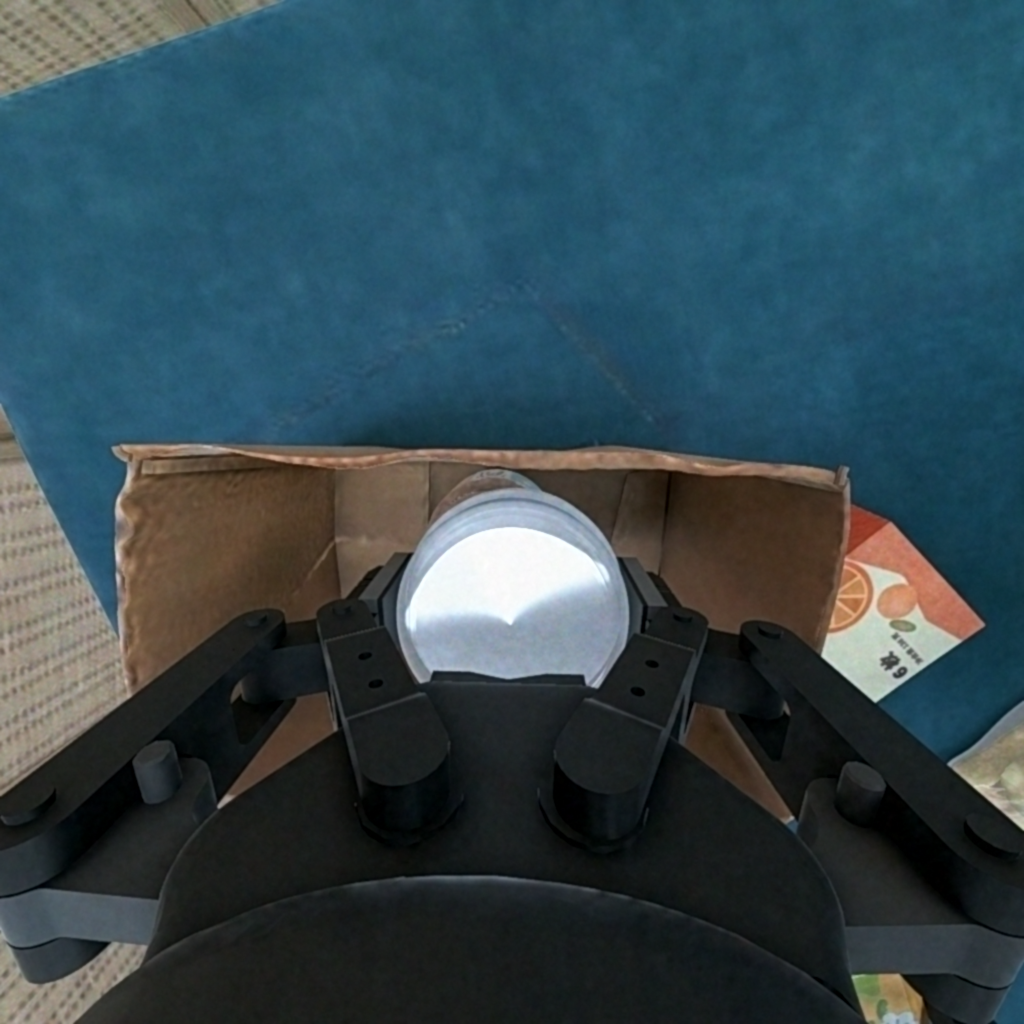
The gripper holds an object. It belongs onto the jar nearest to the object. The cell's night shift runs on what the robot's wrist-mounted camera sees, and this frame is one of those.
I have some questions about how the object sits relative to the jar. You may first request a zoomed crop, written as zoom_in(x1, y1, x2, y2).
zoom_in(370, 380, 700, 710)
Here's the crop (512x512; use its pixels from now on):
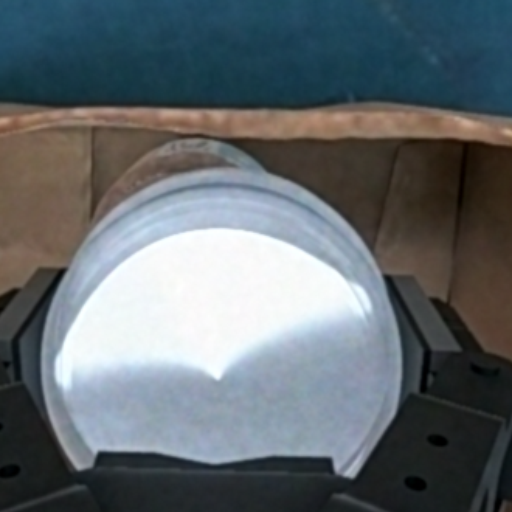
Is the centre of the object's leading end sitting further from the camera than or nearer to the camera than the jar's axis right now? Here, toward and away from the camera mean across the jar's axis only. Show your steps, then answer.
Leading end at [224, 321], jar at [185, 268]
Gap along the axis ≈ 57.4 mm
Pushed straight on, it lands at [230, 252]
Its miss has a component of 24.3 px nearer to the camera
Scale that way ≈ 3.06 px/mm
Offset = 24.3 / 3.06 = 7.9 mm
Final answer: Nearer
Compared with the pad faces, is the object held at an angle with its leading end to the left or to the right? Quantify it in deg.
1° right
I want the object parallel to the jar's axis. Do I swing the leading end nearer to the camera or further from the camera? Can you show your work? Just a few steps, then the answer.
If it were straight, the object would be seen about 22° from end-on
It's seen about 15° from end-on
Its back end leans 22 - 15 = 7° nearer to the camera, so its leading end points further from the camera
Final answer: Nearer
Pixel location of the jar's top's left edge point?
[89, 250]
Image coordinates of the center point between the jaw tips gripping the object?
[223, 309]
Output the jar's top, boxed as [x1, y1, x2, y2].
[89, 174, 281, 358]
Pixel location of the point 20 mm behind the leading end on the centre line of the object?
[221, 348]
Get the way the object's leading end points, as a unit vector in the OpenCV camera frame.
[0.03, -0.09, 0.99]
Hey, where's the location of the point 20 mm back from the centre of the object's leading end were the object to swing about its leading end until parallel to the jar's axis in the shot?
[221, 359]
